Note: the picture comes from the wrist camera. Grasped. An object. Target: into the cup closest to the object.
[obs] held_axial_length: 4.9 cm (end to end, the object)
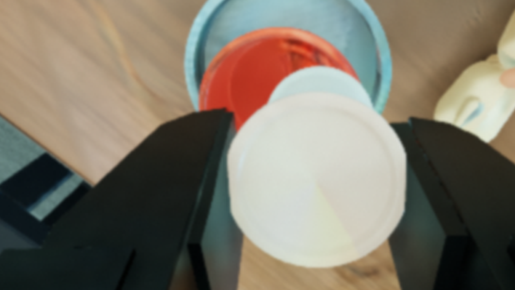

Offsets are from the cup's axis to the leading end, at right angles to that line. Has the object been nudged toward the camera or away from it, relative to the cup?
Toward it

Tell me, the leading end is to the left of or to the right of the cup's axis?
Right

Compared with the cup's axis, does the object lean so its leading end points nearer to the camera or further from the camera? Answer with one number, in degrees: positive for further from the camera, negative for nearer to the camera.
+10

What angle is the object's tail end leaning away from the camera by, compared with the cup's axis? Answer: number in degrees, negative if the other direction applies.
-10
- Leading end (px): (319, 120)
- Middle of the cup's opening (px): (280, 114)
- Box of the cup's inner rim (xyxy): [206, 37, 357, 179]
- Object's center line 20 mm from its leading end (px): (318, 138)
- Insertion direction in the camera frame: [0.08, -0.41, 0.91]
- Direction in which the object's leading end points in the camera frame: [0.06, -0.24, 0.97]
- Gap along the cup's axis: 4 mm
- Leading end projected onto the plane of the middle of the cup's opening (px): (319, 114)
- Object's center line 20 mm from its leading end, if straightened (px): (316, 153)
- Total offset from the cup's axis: 11 mm
